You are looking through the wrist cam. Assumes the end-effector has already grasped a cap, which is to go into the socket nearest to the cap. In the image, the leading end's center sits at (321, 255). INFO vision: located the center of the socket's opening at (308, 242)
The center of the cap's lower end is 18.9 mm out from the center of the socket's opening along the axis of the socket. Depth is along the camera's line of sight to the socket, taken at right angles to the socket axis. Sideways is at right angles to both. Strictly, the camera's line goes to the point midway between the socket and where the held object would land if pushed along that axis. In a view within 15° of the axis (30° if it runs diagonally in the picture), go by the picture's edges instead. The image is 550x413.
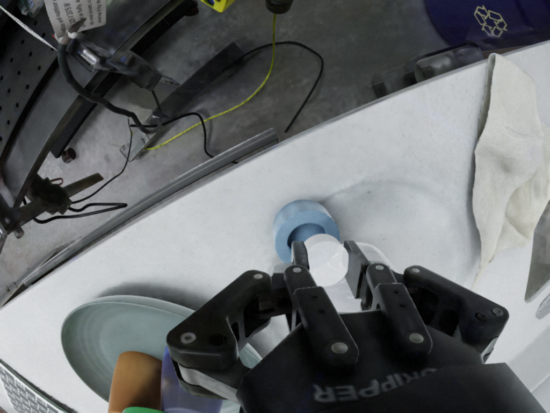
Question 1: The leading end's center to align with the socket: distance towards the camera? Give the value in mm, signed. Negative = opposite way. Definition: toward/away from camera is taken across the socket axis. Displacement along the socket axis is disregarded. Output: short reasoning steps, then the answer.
Leading end at (321, 255), socket at (308, 242)
Gap along the axis ≈ 18.9 mm
Pushed straight in, it lands at (315, 242)
Its miss has a component of 3.1 px away from the camera
Scale that way ≈ 1.2 px/mm
Offset = 3.1 / 1.2 = 2.6 mm
Answer: 2.6
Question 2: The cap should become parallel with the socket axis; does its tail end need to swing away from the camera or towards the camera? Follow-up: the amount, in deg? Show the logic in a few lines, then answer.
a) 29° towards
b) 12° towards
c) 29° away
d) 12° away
Leading end at (321, 255)
10 mm back along its center line: (324, 260)
If it were straight, that would be at (324, 263)
The difference has a component of 2.8 px towards the camera
At about 1.31 px/mm, that's 2.8 / 1.31 = 2.1 mm
Its tail end leans asin(2.1 / 10) = 12° that way, so its leading end points away from the camera
Answer: d
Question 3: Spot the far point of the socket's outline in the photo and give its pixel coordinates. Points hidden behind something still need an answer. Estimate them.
(315, 258)
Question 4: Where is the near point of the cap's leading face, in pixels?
(312, 235)
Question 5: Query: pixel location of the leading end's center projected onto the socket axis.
(313, 255)
